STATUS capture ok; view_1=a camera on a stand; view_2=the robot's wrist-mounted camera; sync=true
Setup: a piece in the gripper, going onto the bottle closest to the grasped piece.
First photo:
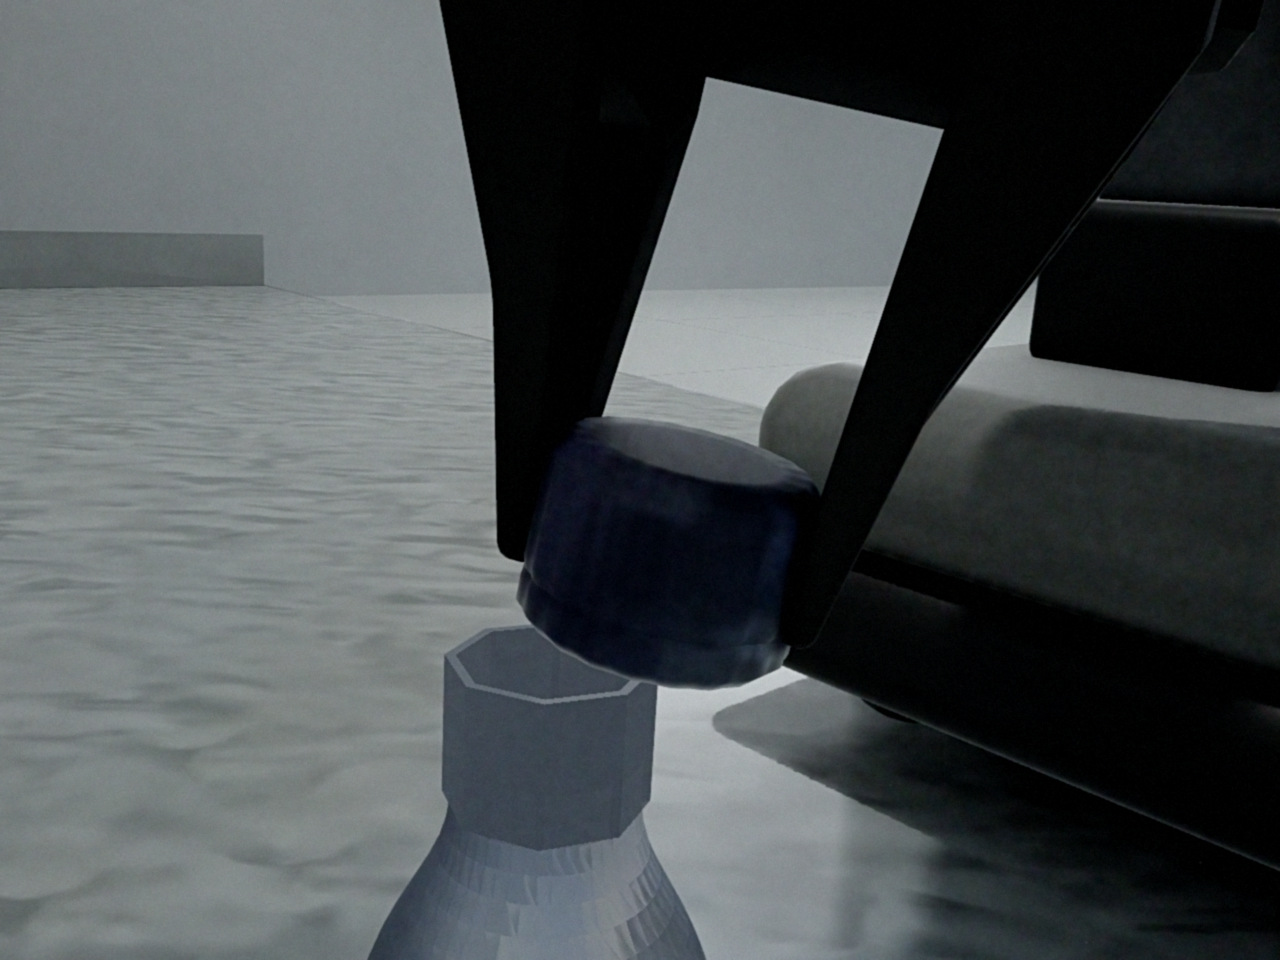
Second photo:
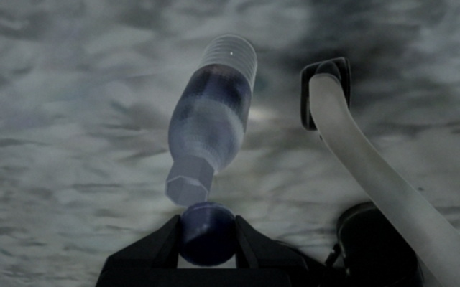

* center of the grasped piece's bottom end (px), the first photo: (649, 633)
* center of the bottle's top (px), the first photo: (551, 659)
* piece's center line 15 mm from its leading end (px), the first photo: (675, 522)
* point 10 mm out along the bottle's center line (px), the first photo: (554, 591)
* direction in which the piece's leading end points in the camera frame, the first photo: [-0.22, 0.94, 0.25]
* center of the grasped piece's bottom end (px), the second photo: (208, 219)
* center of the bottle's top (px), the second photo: (186, 192)
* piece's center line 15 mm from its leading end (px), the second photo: (207, 238)
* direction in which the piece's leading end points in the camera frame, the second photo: [-0.03, -0.58, 0.81]
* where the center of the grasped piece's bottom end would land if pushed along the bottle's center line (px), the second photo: (210, 207)
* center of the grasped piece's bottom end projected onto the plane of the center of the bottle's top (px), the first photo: (644, 706)

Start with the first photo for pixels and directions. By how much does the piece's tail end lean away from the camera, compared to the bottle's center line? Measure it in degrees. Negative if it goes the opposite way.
-1.2

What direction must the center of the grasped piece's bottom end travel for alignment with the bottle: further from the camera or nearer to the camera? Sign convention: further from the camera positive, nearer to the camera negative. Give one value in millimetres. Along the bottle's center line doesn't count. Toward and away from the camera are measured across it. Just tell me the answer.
14.1

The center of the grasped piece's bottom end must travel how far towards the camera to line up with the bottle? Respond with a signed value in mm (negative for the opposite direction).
-14.1

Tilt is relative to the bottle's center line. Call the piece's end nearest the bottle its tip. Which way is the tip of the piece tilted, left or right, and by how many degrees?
Left, 9.2 degrees

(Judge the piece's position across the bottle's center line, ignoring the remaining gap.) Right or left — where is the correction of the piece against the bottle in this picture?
Left

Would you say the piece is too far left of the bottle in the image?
No
